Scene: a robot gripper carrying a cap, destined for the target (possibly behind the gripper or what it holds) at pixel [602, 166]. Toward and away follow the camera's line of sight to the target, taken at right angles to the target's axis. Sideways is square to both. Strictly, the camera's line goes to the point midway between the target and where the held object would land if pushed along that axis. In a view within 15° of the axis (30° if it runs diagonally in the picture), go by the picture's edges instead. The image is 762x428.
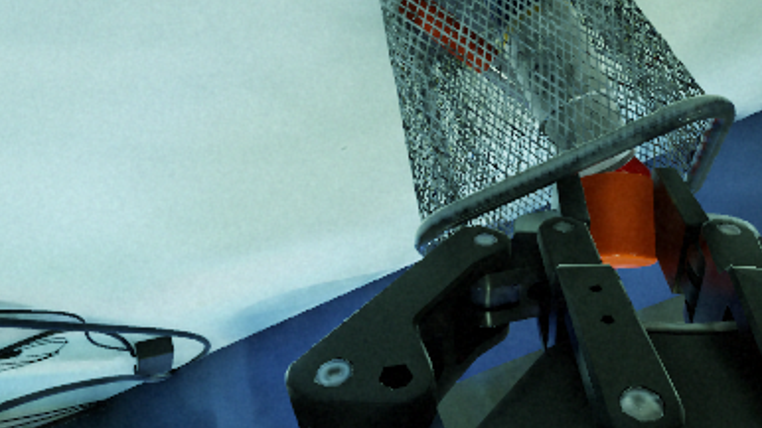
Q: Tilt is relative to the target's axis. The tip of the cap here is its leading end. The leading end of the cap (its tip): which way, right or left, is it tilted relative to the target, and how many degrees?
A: Right, 22°
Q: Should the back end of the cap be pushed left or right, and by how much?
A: Right, 22°
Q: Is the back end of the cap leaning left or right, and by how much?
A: Left, 22°
